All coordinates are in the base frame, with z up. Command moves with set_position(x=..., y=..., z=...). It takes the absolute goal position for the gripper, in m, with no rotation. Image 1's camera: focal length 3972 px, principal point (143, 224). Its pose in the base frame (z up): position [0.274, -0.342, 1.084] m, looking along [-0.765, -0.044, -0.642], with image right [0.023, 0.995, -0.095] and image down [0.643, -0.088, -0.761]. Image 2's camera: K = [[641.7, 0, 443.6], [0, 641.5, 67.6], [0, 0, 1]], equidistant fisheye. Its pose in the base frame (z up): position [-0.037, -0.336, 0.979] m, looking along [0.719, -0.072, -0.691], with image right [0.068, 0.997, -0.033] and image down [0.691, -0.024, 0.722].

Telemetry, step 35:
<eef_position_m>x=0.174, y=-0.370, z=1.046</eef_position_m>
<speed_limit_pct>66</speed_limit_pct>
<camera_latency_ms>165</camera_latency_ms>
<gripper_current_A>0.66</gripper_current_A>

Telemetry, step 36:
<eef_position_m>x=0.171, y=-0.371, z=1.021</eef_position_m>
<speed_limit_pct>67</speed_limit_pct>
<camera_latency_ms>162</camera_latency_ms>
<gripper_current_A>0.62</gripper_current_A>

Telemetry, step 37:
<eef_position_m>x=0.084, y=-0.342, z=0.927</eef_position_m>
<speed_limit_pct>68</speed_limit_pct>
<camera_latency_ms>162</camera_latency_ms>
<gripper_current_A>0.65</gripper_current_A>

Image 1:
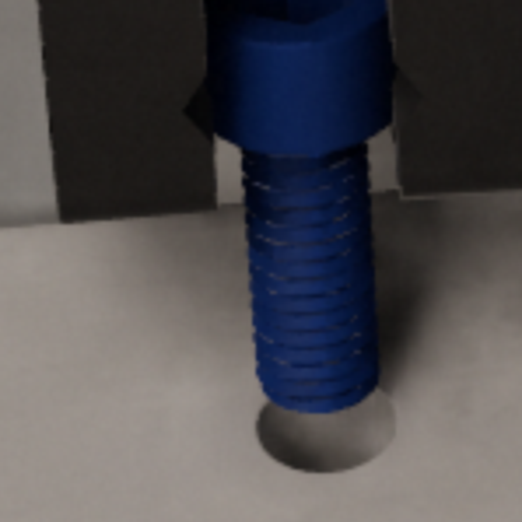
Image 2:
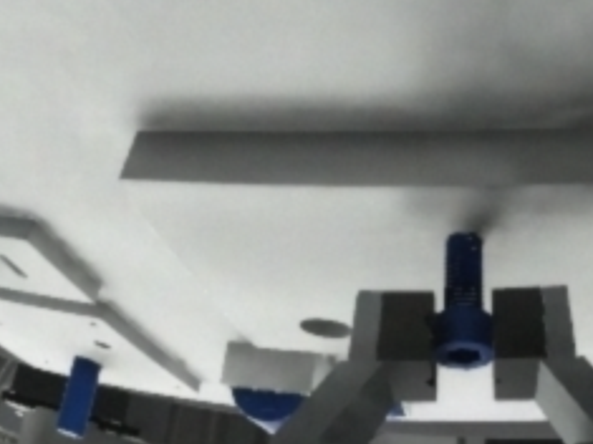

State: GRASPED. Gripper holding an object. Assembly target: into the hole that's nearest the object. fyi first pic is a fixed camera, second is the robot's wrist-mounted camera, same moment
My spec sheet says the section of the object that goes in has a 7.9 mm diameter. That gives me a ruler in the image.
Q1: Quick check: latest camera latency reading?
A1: 162 ms

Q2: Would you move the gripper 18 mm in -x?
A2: set_position(x=0.066, y=-0.342, z=0.927)

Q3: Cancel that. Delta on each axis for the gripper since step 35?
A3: x=-0.090, y=0.028, z=-0.119

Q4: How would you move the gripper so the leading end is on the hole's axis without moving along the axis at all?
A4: set_position(x=0.087, y=-0.342, z=0.927)
